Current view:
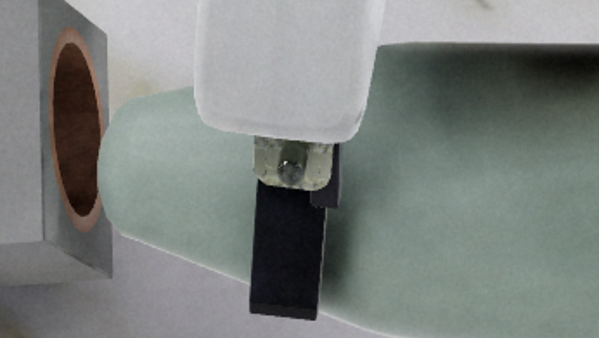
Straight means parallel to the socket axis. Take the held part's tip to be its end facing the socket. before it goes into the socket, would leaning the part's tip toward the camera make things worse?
yes
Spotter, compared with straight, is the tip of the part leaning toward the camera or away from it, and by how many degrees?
Toward the camera, 5°
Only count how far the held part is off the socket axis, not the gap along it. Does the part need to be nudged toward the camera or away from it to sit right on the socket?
Away from it
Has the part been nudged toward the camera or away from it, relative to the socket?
Toward it
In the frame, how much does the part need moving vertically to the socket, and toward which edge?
8.9 mm, toward the top edge
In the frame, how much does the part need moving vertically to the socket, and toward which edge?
8.9 mm, toward the top edge
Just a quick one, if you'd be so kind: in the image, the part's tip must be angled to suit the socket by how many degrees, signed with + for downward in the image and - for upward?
+9°
